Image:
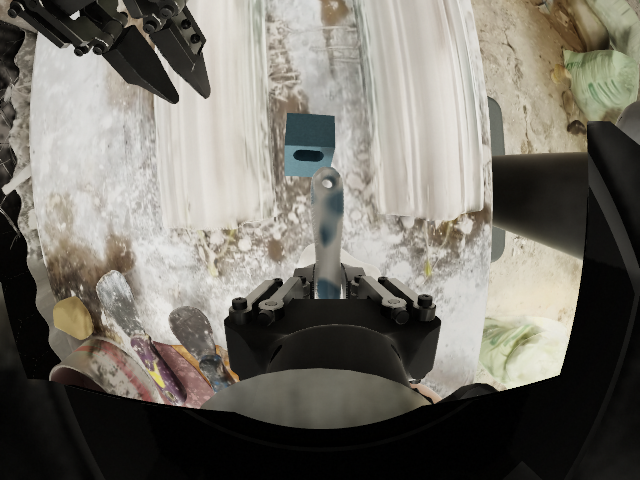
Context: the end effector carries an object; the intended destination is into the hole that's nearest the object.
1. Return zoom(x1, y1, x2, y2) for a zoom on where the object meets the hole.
zoom(190, 110, 400, 320)
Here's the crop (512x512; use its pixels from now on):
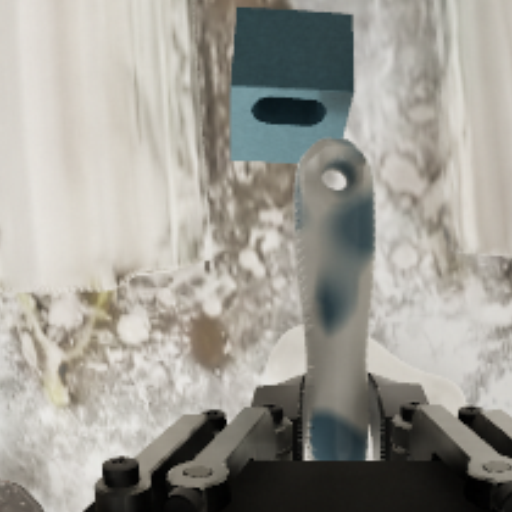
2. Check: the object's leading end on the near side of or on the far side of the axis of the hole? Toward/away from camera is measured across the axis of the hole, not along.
Near side
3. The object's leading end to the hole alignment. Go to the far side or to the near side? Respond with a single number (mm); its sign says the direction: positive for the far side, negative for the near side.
10.6
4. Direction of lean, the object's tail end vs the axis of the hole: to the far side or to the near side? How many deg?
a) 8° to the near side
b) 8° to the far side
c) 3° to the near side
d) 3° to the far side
b
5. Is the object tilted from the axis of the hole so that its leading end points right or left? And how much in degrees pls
Left, 1°
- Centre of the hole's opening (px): [288, 111]
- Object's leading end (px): [334, 140]
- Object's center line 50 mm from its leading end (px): [338, 289]
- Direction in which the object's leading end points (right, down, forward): [-0.02, -0.98, 0.20]
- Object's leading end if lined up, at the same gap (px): [287, 156]
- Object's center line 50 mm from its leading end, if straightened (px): [334, 283]
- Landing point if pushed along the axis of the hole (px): [333, 94]
